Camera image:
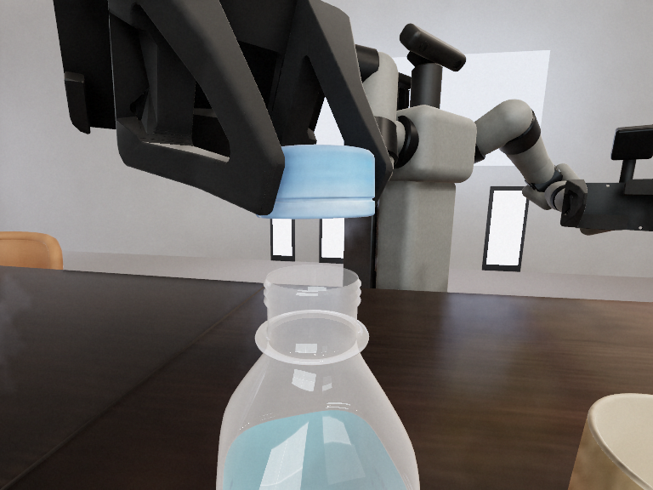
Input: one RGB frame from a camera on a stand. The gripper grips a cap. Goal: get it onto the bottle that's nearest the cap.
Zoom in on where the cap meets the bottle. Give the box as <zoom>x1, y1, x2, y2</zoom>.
<zoom>180, 140, 410, 370</zoom>
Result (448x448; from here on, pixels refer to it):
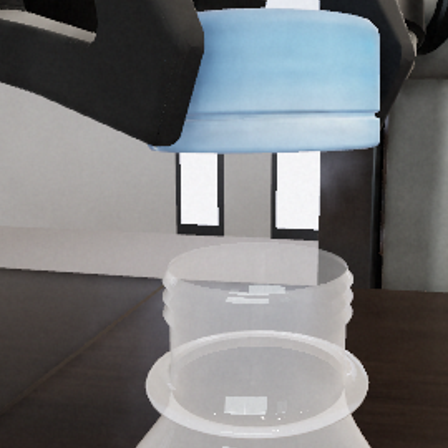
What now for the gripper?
Tilt the cap's upper end 2.3 degrees to the near side, pivoting on its bottom. Move the cap 0.8 mm left and 1.8 mm to the far side. Then push it straight on.
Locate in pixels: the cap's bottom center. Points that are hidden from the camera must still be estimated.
(264, 147)
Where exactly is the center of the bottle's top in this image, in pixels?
(258, 268)
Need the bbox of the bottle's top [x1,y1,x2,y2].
[162, 245, 353, 299]
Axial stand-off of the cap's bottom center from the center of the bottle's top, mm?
17.3 mm
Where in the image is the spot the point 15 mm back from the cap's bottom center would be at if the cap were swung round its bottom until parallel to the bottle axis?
(265, 31)
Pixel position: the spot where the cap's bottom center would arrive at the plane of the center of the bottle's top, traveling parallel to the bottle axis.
(263, 271)
